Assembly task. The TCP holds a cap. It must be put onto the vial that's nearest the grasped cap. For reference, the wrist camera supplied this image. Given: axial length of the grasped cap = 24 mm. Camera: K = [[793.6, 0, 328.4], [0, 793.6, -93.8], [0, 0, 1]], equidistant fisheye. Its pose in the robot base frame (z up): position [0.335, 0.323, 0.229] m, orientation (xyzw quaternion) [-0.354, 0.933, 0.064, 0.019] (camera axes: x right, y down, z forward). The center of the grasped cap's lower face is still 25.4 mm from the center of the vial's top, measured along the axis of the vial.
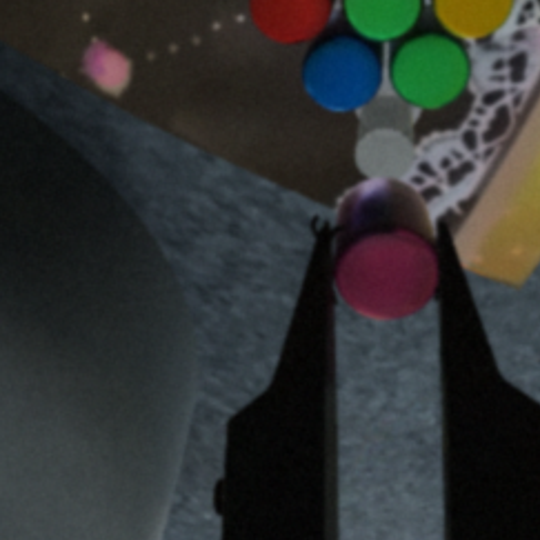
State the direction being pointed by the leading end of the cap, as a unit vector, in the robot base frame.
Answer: [-0.04, 0.11, -0.99]
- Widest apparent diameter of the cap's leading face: 93 px
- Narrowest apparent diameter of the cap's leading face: 83 px

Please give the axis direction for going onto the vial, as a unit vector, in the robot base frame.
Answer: [0.00, 0.00, -1.00]

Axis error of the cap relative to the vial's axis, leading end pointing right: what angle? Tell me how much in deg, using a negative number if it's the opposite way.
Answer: -3

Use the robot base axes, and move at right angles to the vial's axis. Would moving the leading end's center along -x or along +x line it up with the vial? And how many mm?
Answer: 1 mm +x
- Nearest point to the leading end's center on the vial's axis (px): [382, 211]
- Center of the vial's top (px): [384, 155]

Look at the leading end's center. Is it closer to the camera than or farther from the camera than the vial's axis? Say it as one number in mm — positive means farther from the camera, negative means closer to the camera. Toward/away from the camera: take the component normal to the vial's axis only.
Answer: 2

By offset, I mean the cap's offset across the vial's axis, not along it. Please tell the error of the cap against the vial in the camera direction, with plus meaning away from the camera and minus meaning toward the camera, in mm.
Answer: +2 mm
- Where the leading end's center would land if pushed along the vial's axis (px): [384, 163]
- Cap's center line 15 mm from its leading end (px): [385, 254]
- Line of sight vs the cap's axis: 23°
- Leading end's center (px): [382, 220]
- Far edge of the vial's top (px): [383, 182]

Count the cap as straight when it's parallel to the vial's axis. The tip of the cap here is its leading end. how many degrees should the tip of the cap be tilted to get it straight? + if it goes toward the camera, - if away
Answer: +6°

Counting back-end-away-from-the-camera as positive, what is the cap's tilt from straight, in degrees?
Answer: -6 degrees
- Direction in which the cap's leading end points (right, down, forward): [0.03, 0.00, 1.00]
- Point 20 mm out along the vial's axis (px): [383, 198]
